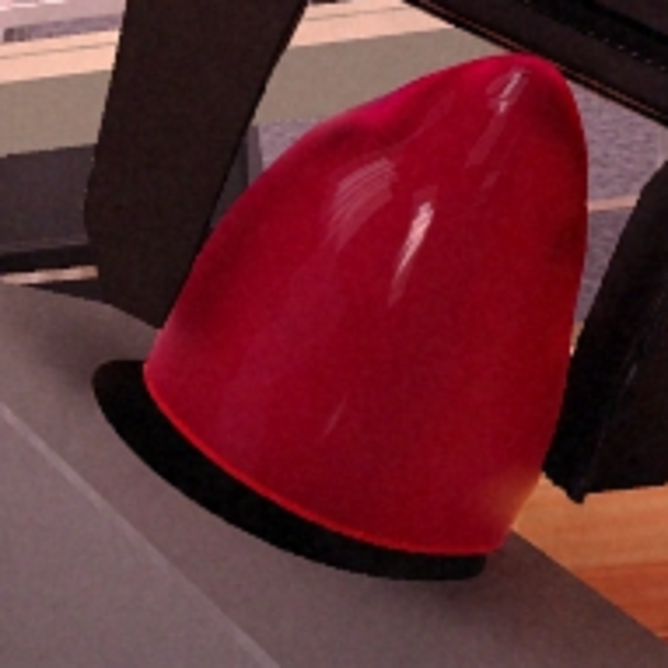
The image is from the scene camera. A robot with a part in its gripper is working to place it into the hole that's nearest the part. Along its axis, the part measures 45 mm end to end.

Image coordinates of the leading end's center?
(318, 451)
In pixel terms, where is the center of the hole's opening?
(284, 468)
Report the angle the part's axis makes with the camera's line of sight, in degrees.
75
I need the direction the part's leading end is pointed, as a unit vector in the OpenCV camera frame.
[-0.43, 0.89, 0.13]
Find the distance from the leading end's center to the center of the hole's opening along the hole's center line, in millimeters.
2.2
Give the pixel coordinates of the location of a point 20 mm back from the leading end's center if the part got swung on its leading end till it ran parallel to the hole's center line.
(404, 275)
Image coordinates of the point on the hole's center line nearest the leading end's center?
(293, 449)
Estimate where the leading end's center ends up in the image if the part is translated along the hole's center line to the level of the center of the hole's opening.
(309, 469)
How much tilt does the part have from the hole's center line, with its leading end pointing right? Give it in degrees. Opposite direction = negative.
0
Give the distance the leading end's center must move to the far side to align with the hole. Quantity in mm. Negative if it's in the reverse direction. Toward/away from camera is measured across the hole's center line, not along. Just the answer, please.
-3.7
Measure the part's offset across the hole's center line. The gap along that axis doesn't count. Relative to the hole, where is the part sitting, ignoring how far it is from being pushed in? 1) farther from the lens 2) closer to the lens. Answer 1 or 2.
1
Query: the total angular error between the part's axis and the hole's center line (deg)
1
